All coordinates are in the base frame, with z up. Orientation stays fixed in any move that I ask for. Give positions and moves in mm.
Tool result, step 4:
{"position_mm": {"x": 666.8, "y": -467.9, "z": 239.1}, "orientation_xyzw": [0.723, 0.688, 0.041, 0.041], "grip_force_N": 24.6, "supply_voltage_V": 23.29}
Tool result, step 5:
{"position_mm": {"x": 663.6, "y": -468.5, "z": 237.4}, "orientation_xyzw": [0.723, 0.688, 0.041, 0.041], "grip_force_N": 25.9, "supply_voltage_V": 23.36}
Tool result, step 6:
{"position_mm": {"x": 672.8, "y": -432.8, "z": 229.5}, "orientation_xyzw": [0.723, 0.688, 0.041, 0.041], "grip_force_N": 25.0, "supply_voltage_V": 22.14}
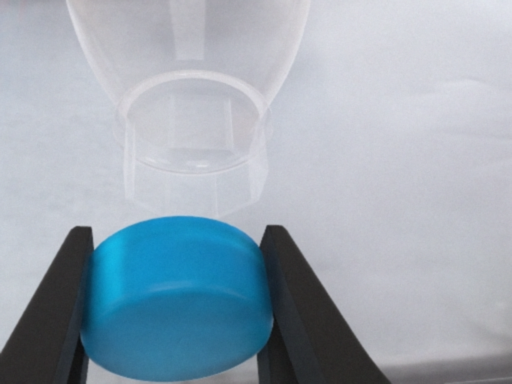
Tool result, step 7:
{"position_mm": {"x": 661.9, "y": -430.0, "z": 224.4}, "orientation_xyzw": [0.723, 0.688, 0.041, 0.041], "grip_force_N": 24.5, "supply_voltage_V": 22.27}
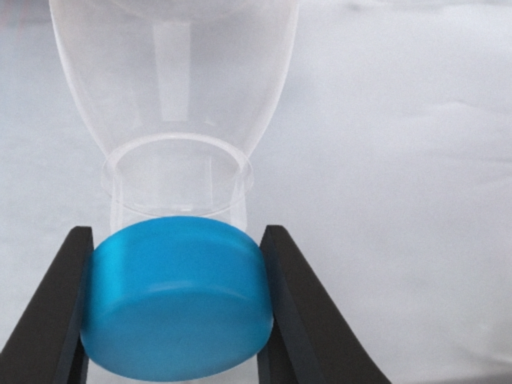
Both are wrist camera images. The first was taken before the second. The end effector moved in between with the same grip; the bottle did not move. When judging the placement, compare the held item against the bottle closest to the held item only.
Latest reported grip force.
24.5 N
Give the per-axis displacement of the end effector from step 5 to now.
{"x": -1.7, "y": 38.5, "z": -13.0}
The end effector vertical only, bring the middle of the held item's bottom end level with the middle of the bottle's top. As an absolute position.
{"x": 661.9, "y": -430.0, "z": 216.9}
